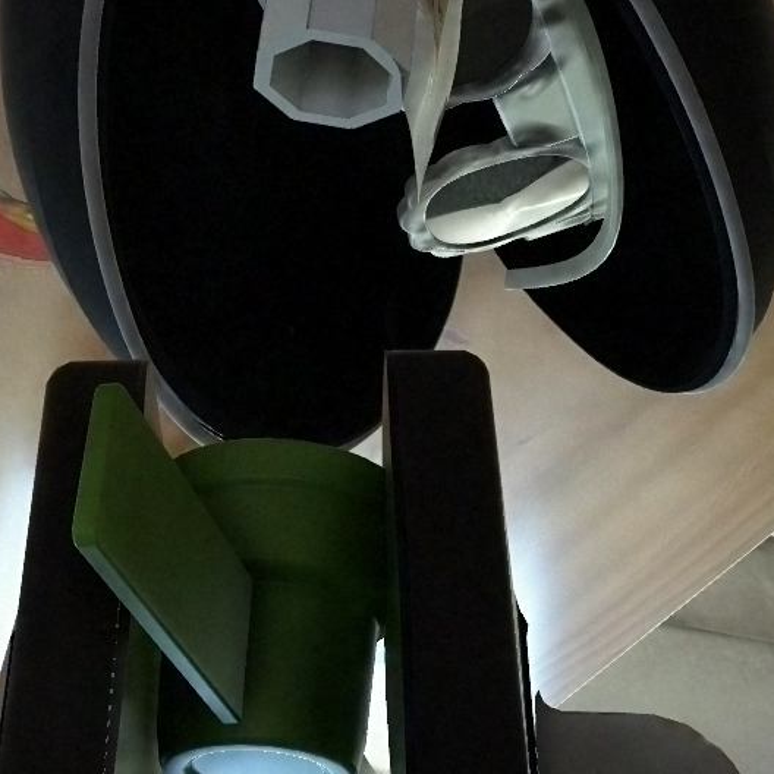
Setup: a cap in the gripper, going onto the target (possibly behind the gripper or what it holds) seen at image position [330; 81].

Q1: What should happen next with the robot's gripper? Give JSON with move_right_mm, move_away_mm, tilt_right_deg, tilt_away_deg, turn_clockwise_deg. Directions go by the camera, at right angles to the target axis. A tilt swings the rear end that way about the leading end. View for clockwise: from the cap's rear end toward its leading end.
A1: {"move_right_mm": -0.3, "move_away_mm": -3.4, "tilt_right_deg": -2, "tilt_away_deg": 4, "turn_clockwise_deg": 0}
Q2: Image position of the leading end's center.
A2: (282,495)
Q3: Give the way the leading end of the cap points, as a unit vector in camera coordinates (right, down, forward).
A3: [0.05, -0.85, 0.53]
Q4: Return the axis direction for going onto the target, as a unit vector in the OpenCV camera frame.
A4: [0.09, -0.88, 0.47]
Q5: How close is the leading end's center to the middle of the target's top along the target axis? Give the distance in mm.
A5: 33 mm
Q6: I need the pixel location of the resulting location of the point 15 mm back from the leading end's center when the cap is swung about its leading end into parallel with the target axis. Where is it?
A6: (255,705)
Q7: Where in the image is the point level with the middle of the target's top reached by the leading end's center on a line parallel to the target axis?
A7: (331,107)
